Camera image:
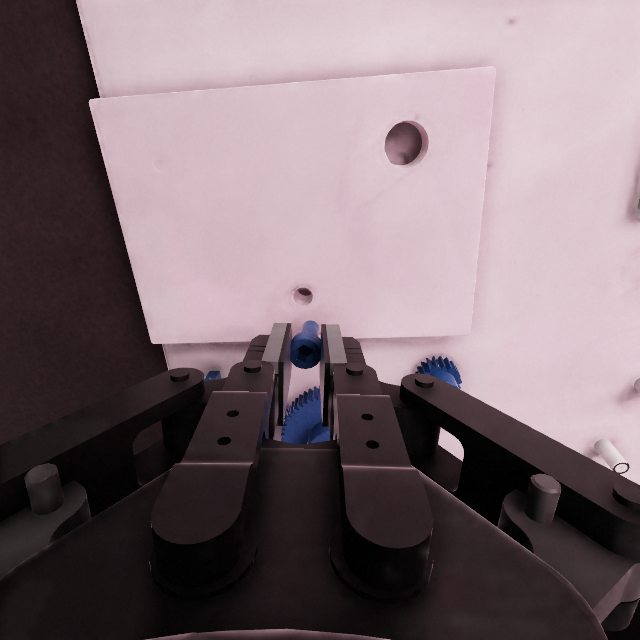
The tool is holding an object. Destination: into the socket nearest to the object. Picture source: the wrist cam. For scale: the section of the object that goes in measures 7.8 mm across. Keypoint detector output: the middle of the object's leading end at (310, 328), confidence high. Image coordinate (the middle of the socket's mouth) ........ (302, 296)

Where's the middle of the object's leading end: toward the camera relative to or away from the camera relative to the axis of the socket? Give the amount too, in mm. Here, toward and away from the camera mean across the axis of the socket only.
away, 9 mm
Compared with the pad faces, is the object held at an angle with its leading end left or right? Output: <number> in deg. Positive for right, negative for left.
+4
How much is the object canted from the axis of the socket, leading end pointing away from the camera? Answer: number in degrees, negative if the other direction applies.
+5
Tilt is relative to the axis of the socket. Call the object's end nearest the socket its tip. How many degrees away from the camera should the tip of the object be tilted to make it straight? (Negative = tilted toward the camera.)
-5°
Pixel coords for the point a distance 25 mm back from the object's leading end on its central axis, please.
(305, 352)
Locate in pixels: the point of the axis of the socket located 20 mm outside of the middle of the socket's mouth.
(297, 315)
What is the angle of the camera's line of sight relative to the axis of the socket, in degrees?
22°
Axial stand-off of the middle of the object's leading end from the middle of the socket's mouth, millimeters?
10 mm
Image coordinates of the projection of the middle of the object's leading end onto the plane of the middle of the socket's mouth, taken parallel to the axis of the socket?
(312, 318)
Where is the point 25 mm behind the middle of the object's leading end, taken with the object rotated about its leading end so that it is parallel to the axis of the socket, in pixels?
(305, 357)
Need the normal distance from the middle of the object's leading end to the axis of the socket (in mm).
11 mm
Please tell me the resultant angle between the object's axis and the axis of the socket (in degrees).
5°
